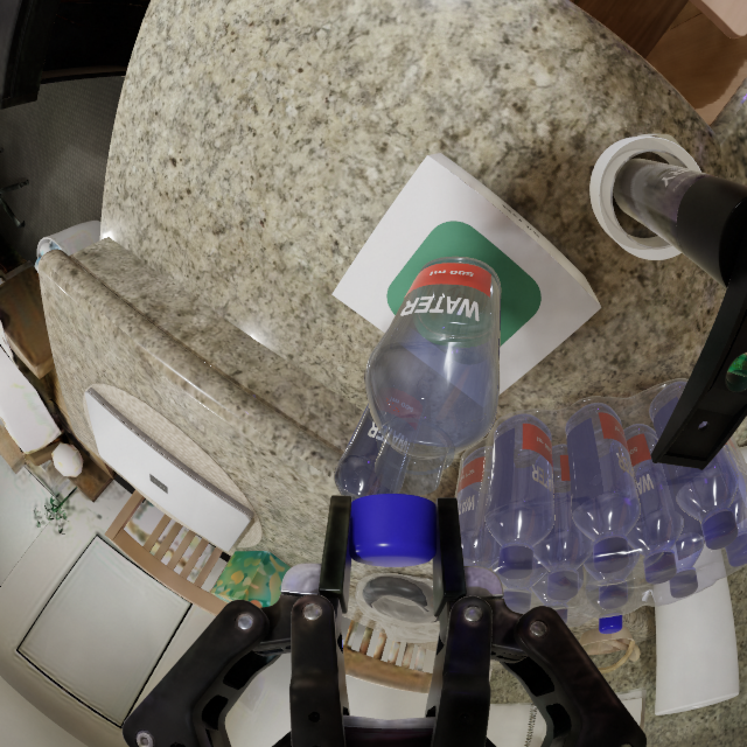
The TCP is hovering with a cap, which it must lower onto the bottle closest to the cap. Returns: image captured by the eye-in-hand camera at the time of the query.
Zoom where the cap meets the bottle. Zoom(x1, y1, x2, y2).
zoom(310, 420, 470, 580)
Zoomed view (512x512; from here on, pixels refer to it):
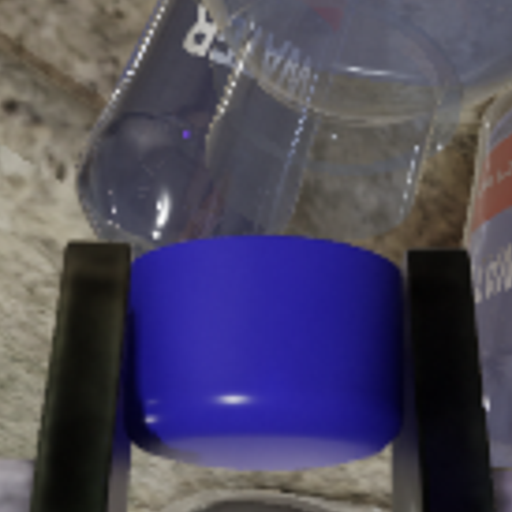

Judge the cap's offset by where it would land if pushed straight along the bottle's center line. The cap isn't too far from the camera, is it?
Yes, it is.

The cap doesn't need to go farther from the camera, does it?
No, it doesn't.

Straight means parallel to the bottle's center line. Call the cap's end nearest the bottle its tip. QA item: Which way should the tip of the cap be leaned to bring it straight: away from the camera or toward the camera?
The tip should be leaned 13.1° away from the camera.

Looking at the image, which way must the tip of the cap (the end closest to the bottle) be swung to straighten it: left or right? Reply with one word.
right

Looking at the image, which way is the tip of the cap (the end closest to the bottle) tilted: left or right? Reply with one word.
left

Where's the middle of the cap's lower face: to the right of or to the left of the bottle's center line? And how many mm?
Left, 0.9 mm

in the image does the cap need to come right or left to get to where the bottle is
right

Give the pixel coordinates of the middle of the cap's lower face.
(263, 280)

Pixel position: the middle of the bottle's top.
(305, 177)

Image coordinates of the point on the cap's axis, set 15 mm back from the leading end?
(261, 410)

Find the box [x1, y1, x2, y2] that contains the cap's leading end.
[125, 233, 402, 318]

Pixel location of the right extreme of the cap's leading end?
(400, 283)

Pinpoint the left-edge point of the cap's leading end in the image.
(123, 273)

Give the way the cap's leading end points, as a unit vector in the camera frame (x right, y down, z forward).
[0.04, -0.78, 0.62]

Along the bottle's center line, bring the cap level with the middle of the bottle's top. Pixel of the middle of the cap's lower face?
(292, 194)

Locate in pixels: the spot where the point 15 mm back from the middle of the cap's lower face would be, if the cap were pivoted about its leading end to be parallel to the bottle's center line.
(224, 393)

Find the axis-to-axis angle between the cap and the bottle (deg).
21.0 deg
